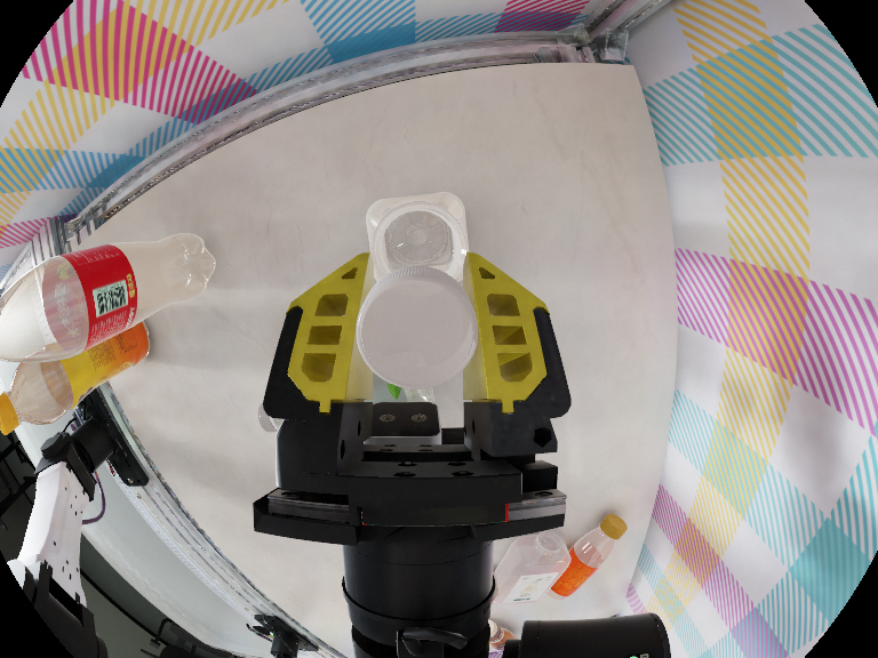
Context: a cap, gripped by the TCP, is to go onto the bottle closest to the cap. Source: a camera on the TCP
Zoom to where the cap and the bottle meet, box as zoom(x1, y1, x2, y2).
zoom(270, 120, 620, 470)
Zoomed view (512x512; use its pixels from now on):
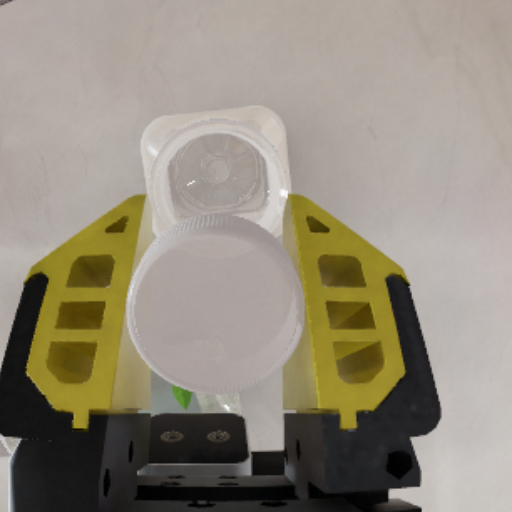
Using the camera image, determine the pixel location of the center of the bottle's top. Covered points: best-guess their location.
(218, 192)
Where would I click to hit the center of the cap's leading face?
(216, 294)
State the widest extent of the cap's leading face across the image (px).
162
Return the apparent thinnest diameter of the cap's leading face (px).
153
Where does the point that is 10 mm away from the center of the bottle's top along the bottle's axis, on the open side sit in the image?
(218, 195)
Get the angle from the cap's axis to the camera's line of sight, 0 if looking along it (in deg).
19
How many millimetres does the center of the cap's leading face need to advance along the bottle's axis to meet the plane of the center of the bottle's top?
Unclear from nearly end-on: about 2 to 16 mm. A side view would help.
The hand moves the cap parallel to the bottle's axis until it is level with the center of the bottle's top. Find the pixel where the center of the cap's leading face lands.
(216, 281)
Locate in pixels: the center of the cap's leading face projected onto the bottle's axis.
(218, 196)
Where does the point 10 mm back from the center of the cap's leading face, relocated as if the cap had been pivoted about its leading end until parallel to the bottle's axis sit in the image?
(216, 307)
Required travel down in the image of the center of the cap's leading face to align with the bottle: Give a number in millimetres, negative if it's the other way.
-24
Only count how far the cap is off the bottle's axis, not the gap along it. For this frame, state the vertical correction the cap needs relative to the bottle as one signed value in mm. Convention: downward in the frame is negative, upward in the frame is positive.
+24 mm
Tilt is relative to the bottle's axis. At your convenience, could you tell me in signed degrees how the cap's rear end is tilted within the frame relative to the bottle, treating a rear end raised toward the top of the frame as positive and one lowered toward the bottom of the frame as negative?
-2°
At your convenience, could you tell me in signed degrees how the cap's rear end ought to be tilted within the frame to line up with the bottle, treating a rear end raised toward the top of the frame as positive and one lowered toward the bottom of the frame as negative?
+2°
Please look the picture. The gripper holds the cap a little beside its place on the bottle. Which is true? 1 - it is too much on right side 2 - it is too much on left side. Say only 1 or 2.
2
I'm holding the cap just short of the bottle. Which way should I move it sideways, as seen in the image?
Right.
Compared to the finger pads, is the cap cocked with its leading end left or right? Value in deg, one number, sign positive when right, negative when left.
0
